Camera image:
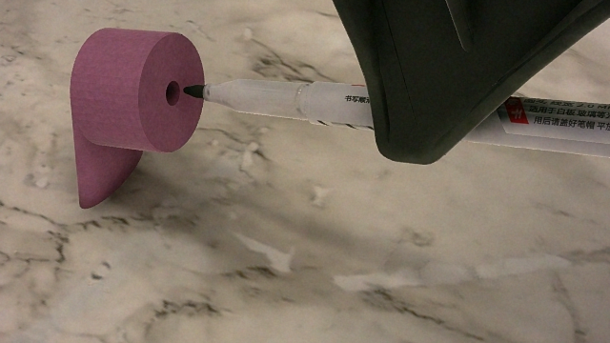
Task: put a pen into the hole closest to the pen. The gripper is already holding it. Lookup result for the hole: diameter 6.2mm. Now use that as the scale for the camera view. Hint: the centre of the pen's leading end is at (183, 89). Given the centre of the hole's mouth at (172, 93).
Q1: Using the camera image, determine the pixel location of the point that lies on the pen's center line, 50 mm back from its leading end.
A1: (366, 107)
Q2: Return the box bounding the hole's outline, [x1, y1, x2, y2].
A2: [165, 80, 179, 105]
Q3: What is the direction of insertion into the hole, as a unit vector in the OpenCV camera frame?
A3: [-0.89, -0.11, 0.44]
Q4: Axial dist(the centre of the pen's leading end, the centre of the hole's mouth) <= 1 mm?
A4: Yes
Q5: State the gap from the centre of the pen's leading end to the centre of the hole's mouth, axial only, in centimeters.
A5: 0.0 cm
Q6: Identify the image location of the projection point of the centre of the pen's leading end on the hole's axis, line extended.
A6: (174, 93)
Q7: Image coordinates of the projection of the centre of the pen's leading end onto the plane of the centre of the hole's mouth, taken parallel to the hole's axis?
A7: (182, 89)
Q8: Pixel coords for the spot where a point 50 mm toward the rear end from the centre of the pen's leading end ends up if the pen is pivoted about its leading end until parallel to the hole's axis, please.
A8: (367, 107)
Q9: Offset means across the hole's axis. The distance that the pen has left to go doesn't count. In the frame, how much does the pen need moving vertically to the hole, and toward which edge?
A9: 1 mm, toward the bottom edge
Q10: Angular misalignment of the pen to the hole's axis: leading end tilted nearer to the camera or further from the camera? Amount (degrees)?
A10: 0 deg
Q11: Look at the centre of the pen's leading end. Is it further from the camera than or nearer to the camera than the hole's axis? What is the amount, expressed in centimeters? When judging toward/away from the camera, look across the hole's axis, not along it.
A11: Further, 0.4 cm
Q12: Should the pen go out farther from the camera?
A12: No
